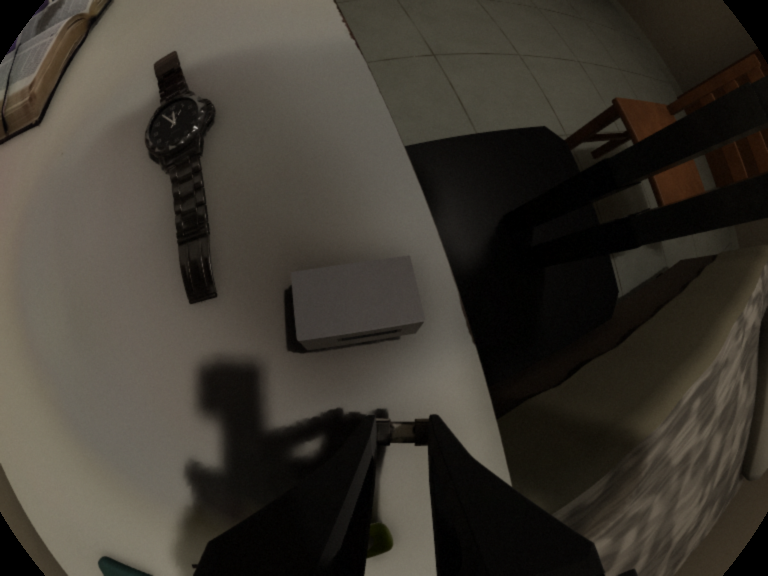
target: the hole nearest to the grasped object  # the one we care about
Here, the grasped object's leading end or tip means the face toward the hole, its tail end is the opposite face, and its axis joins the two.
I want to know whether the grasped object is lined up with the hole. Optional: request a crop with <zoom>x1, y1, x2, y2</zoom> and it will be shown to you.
<zoom>270, 270, 480, 480</zoom>
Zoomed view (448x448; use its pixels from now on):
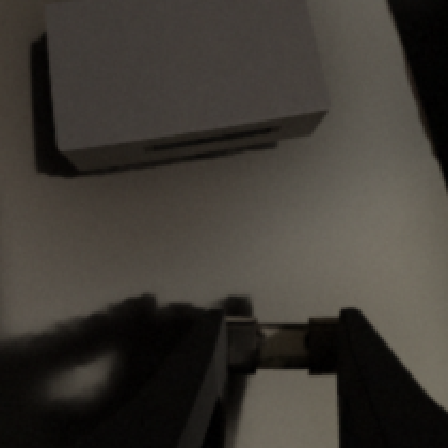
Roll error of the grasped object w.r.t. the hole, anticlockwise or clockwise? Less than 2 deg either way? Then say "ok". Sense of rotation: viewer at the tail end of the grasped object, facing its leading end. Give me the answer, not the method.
Anticlockwise
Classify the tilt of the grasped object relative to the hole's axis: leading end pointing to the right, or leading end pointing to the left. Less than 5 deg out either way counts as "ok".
Right
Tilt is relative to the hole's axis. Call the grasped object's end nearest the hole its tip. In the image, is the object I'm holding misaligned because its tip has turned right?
Yes
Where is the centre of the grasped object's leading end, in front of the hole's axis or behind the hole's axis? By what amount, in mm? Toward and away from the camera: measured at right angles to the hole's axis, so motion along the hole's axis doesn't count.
Behind, 2.7 mm
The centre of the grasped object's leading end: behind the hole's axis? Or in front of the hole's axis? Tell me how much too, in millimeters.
Behind, 2.7 mm
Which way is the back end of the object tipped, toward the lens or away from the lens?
Toward the lens
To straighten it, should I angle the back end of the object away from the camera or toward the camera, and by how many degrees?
Away from the camera, 9 degrees
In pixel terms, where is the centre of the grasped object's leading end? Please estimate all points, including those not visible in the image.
[282, 317]
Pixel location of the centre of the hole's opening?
[213, 139]
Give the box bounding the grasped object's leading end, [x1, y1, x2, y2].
[224, 316, 341, 317]
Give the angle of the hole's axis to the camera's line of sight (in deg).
78 deg
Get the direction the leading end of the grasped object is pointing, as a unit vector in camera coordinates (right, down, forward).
[0.02, -0.87, 0.49]
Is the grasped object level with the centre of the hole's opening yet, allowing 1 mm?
No
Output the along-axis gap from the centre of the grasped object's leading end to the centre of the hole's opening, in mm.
33.8 mm
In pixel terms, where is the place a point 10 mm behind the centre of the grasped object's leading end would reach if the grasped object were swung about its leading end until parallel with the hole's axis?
[293, 371]
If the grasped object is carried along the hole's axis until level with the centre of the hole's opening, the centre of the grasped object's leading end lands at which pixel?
[247, 136]
